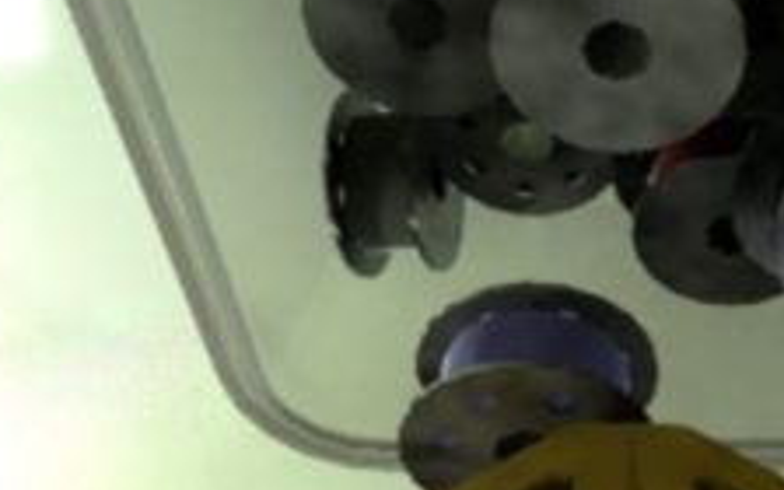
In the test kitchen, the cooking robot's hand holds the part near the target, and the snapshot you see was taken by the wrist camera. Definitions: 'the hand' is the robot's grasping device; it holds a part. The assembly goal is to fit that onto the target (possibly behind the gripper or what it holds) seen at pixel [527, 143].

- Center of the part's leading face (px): [537, 367]
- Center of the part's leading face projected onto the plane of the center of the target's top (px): [563, 152]
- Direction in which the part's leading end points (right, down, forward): [0.02, -0.59, 0.80]
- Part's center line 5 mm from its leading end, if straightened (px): [532, 415]
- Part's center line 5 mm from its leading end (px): [532, 415]
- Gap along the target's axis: 30 mm
